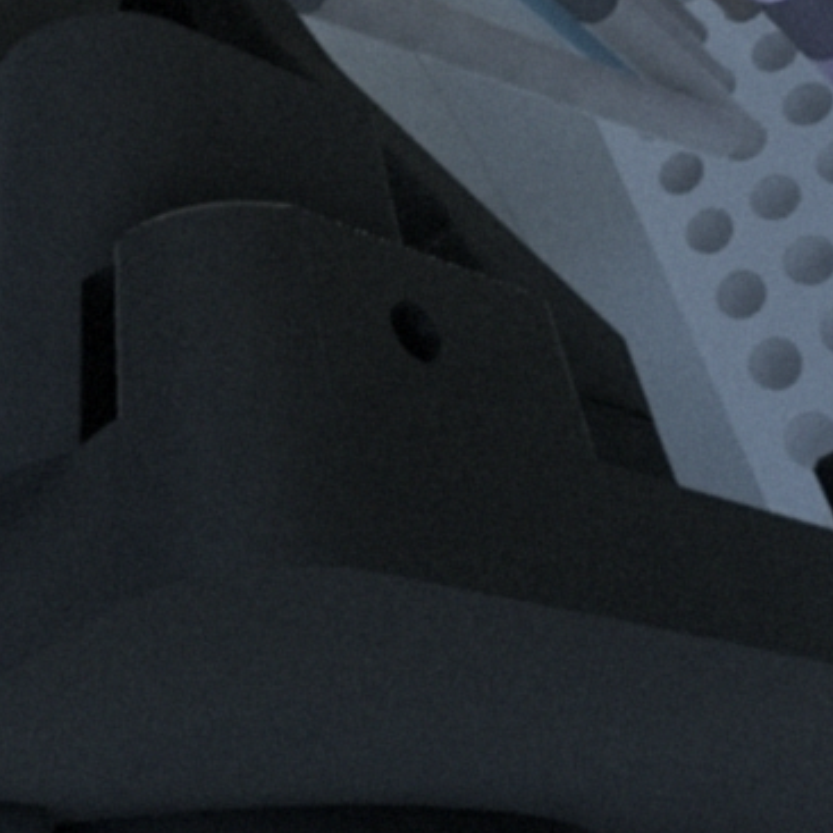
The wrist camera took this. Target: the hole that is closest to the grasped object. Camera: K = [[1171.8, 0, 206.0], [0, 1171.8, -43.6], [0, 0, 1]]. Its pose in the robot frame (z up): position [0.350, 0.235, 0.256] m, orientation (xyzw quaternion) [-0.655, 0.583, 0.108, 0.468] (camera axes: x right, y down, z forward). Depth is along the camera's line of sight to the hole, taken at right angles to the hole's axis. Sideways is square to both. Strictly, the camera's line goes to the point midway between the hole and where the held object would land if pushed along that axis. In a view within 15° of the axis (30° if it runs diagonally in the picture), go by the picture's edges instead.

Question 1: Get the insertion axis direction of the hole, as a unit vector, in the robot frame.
[0.00, 0.00, -1.00]
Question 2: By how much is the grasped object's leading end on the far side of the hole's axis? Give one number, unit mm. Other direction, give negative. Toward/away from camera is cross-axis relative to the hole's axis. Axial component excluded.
3.7
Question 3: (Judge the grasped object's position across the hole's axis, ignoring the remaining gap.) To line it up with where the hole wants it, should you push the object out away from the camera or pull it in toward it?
Pull in
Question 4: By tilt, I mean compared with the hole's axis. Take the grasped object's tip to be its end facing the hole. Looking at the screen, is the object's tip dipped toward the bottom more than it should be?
No
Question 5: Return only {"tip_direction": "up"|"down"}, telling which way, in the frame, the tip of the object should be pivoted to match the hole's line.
{"tip_direction": "down"}
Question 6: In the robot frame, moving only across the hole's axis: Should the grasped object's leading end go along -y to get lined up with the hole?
yes
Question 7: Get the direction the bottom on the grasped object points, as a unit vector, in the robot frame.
[0.20, -0.11, -0.97]
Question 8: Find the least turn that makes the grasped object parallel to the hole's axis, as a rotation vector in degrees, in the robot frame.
[6, 11, 0]
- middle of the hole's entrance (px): (773, 195)
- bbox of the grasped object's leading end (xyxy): [700, 113, 743, 159]
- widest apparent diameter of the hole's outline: 54 px
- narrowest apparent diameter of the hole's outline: 48 px
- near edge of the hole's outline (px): (792, 212)
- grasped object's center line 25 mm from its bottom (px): (637, 104)
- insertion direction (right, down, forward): [0.69, 0.49, 0.54]
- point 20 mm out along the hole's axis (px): (725, 153)
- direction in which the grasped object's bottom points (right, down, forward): [0.80, 0.29, 0.53]
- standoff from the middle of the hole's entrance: 19.0 mm
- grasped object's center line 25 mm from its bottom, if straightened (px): (654, 76)
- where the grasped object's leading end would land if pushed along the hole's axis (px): (767, 176)
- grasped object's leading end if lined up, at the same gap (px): (728, 155)
